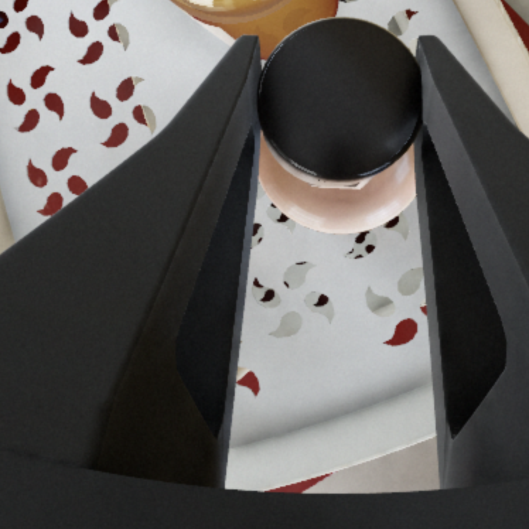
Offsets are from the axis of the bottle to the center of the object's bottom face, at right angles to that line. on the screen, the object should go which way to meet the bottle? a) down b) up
a
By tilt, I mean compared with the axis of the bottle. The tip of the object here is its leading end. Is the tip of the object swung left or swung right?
It's swung left.
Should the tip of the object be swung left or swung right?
It should be swung right.
